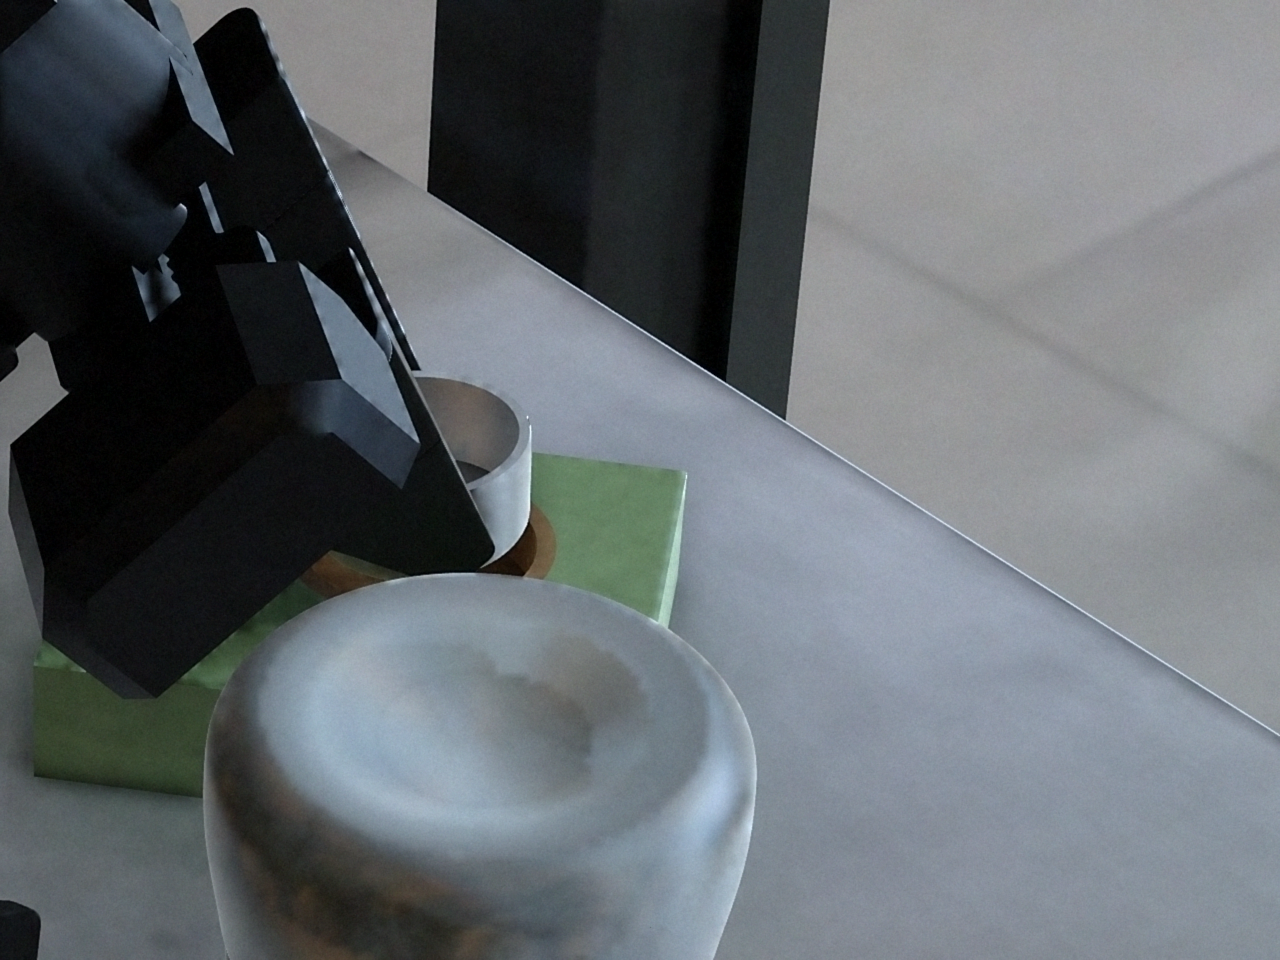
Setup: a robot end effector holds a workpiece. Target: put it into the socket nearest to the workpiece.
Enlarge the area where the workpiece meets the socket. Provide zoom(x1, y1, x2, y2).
zoom(150, 340, 650, 840)
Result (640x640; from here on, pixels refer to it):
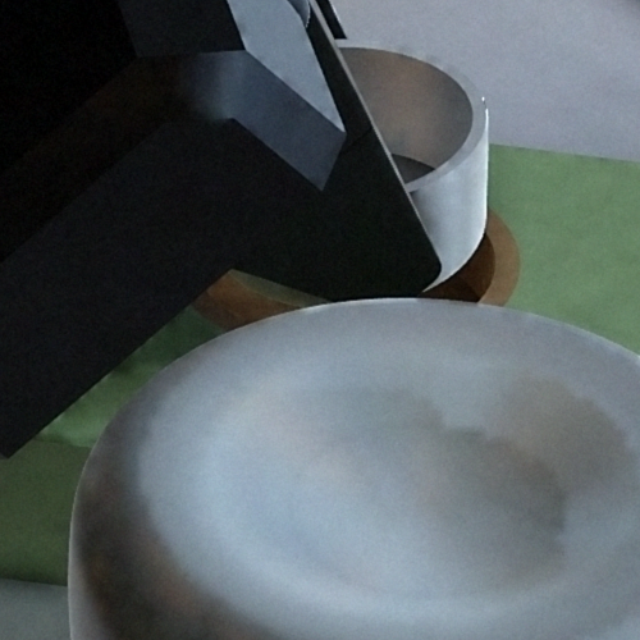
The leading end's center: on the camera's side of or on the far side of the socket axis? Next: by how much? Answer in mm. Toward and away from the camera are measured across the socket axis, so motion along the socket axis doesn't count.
0 mm
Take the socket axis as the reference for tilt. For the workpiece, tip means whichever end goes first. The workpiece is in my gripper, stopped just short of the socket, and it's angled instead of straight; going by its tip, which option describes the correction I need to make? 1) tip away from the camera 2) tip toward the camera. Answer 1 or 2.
2
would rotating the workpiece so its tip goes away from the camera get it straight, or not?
no
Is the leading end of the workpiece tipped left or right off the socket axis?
right
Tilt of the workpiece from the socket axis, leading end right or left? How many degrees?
5 degrees right
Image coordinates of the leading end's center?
(346, 232)
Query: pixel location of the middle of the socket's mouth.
(343, 255)
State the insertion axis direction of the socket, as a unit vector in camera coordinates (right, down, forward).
[-0.07, 0.81, 0.58]
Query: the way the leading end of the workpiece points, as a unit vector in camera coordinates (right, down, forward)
[0.02, 0.80, 0.60]
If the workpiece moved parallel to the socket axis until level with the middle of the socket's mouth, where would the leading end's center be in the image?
(344, 256)
